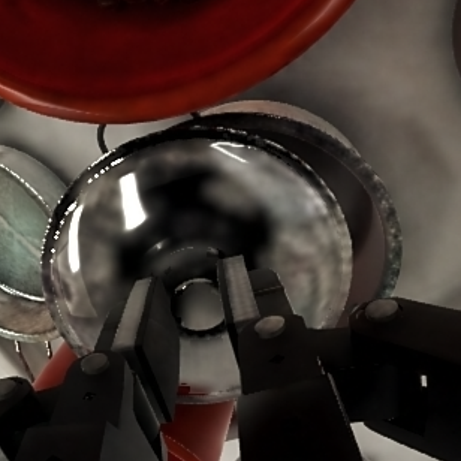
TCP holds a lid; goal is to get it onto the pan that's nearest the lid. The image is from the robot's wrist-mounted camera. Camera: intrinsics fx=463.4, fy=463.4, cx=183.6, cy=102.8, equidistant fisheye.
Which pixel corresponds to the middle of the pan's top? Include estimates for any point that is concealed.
(245, 262)
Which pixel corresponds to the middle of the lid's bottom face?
(198, 284)
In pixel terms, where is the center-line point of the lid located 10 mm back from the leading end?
(199, 301)
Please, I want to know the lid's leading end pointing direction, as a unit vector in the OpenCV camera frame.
[-0.01, -0.08, 1.00]
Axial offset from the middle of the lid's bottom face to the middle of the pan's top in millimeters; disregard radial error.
18.4 mm
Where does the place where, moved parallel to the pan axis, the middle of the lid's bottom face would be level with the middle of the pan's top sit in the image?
(211, 250)
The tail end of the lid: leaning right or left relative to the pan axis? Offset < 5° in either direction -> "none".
Right
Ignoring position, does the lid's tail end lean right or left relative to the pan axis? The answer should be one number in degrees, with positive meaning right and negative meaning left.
+13
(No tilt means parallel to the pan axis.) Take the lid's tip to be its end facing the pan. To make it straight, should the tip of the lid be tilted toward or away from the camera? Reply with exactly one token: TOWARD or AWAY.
TOWARD
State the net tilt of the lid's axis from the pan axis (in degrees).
18
